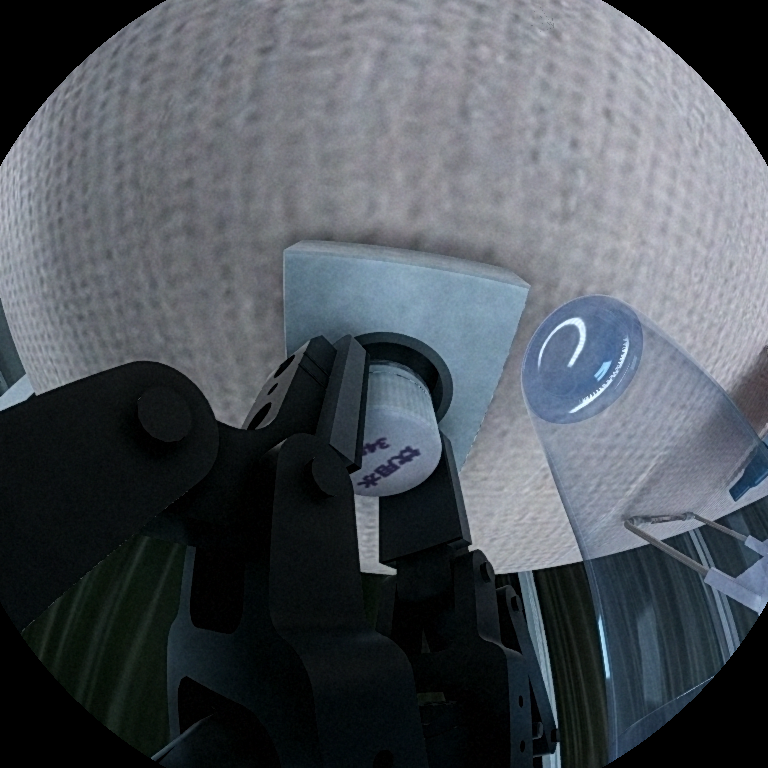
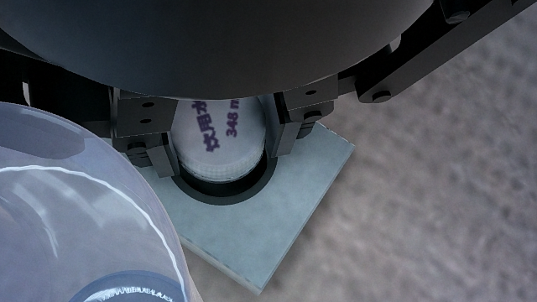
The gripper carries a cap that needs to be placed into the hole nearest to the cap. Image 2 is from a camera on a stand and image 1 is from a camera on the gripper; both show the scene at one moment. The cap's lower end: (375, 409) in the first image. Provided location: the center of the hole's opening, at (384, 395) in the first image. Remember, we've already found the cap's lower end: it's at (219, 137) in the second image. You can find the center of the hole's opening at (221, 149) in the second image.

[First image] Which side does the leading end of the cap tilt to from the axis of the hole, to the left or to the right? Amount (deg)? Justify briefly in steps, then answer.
Leading end at (375, 409)
10 mm back along its center line: (376, 433)
If it were straight, that would be at (373, 434)
The difference has a component of 3.5 px to the right
At about 3.99 px/mm, that's 3.5 / 3.99 = 0.9 mm
Its tail end leans asin(0.9 / 10) = 5° that way, so its leading end points to the left
Final answer: left, 5°

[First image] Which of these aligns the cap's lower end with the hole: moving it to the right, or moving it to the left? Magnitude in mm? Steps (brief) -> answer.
Leading end at (375, 409), hole at (384, 395)
Gap along the axis ≈ 3.9 mm
Pushed straight in, it lands at (376, 400)
Its miss has a component of 7.4 px to the left
Scale that way ≈ 3.52 px/mm
Offset = 7.4 / 3.52 = 2.1 mm
Final answer: right, 2.1 mm

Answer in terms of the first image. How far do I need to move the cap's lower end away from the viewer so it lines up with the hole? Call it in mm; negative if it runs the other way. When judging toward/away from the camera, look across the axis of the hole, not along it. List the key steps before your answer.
The first image: leading end at (375, 409), hole at (384, 395)
The second image: leading end at (219, 137), hole at (221, 149)
Let g be the gap along the axis, d the offset away from the first image's camera, and s the offset to the right in the first image
s ≈ -2.1 mm
In the first image it looks 4.1 mm out along the axis: 0.6 g + 0.8 d + 0.02 s = 4.1
In the second image it looks -0.9 mm across the axis (right is positive): -0.88 d - 0.48 s = -0.9
Solving: g = 4.0 mm, d = 2.2 mm
Final answer: -2.2
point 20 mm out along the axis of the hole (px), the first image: (381, 446)
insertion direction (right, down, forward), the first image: [0.04, -0.57, 0.82]
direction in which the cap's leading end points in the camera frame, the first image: [-0.05, -0.54, 0.84]
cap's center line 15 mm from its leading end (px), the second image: (219, 126)
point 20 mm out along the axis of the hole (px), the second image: (222, 129)
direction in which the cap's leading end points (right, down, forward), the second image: [-0.08, 0.23, 0.97]
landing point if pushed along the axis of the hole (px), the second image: (219, 141)

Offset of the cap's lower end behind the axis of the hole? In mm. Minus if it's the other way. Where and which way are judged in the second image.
2.9
